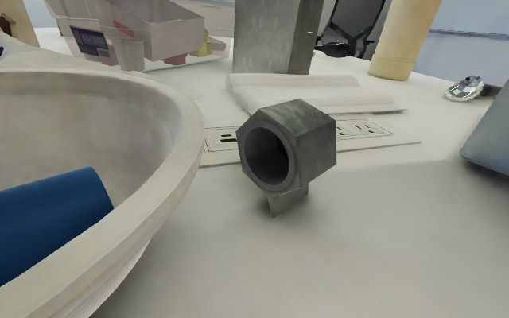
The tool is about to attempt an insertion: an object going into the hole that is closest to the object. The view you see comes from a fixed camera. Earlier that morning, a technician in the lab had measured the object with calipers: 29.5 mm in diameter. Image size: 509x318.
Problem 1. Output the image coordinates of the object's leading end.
(108, 207)

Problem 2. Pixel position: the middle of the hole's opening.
(264, 157)

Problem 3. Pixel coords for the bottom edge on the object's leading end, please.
(126, 248)

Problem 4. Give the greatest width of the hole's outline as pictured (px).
61 px

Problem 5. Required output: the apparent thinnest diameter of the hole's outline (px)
40 px

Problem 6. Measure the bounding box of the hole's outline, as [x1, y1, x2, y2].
[244, 127, 288, 185]

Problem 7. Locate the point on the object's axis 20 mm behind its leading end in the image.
(26, 239)

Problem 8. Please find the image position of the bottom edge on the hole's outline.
(276, 185)

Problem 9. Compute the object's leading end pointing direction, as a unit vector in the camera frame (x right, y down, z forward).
[0.71, -0.31, 0.63]

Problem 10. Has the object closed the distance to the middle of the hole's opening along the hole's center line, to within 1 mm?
No

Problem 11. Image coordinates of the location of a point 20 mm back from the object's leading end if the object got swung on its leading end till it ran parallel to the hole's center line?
(26, 239)

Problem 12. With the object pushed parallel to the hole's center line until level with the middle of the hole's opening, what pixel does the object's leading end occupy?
(255, 148)

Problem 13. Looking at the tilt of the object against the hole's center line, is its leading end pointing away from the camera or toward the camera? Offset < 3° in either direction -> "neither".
neither

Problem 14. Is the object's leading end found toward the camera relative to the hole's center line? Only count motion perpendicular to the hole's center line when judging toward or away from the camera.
No

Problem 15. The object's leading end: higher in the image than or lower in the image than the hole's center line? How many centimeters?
Higher, 0.6 cm

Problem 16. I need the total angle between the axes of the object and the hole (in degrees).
1°
